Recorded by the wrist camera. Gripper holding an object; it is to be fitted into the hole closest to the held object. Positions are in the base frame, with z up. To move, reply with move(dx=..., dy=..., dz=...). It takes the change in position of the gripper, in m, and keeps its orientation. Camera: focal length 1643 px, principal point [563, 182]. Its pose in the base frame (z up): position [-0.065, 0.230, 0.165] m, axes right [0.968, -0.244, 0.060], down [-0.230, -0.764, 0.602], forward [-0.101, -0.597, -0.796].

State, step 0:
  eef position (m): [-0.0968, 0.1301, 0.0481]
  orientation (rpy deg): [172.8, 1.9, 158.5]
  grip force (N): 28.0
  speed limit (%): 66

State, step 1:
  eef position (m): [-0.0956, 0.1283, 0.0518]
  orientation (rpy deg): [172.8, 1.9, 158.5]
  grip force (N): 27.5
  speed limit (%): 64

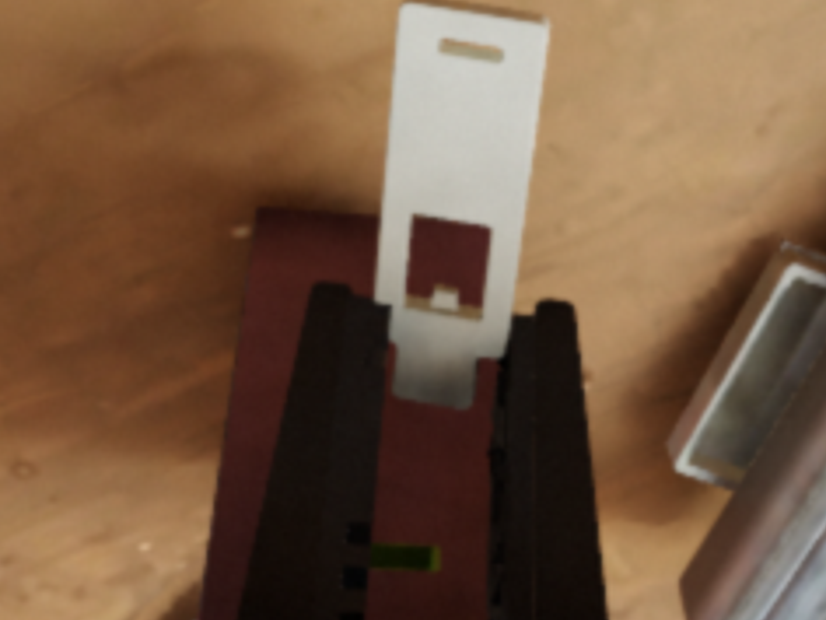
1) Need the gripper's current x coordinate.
-0.0956 m
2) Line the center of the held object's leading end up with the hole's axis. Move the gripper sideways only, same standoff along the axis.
move(dx=-0.0039, dy=0.0016, dz=0.0000)
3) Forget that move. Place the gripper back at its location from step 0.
move(dx=-0.0012, dy=0.0018, dz=-0.0037)
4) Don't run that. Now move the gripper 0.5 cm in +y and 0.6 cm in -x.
move(dx=-0.0060, dy=0.0050, dz=0.0000)
